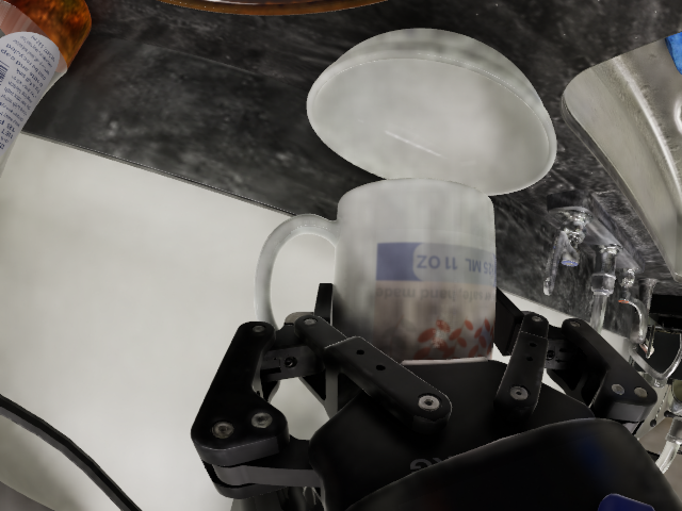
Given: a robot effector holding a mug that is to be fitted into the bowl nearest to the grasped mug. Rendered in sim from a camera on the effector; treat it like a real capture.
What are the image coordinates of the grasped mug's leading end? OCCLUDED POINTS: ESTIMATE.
(415, 207)
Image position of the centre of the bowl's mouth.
(428, 145)
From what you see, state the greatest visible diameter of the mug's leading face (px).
153
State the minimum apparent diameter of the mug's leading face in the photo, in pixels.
50
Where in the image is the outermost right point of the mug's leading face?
(489, 210)
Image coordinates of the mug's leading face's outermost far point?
(411, 226)
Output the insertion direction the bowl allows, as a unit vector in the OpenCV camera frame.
[0.27, -0.96, 0.10]
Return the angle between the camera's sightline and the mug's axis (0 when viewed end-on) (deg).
72
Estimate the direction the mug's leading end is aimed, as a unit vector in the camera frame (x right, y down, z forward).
[0.06, -0.99, 0.15]
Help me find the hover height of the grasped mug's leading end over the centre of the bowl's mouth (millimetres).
37.5
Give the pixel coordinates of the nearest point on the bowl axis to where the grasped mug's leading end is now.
(415, 206)
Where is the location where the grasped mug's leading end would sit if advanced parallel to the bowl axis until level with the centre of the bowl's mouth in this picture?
(428, 146)
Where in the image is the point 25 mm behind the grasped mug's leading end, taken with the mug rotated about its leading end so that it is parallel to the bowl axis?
(404, 252)
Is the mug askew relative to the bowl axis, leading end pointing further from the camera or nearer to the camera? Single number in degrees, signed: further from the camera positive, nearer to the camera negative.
1
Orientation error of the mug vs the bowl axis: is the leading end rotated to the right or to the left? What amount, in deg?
12° left
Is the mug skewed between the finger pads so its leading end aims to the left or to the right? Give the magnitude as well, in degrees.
2° right
